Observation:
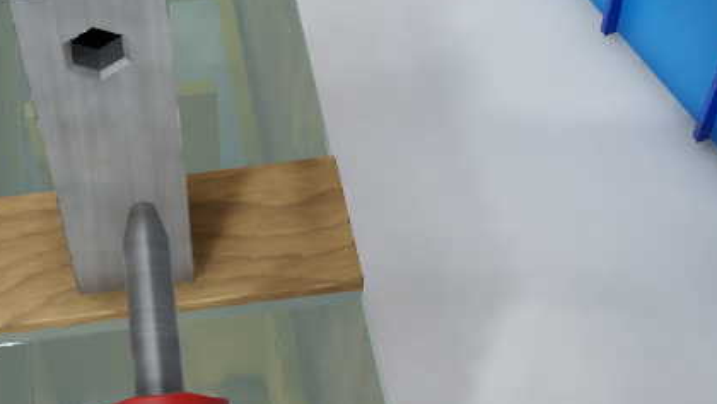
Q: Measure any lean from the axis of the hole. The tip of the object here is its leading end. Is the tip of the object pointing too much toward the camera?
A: Yes
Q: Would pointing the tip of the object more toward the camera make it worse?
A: Yes
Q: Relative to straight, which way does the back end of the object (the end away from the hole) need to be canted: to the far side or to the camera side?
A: Camera side
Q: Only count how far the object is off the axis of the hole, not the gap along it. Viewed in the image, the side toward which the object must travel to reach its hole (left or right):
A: Left
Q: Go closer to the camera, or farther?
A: Closer.
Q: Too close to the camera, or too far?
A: Too far.
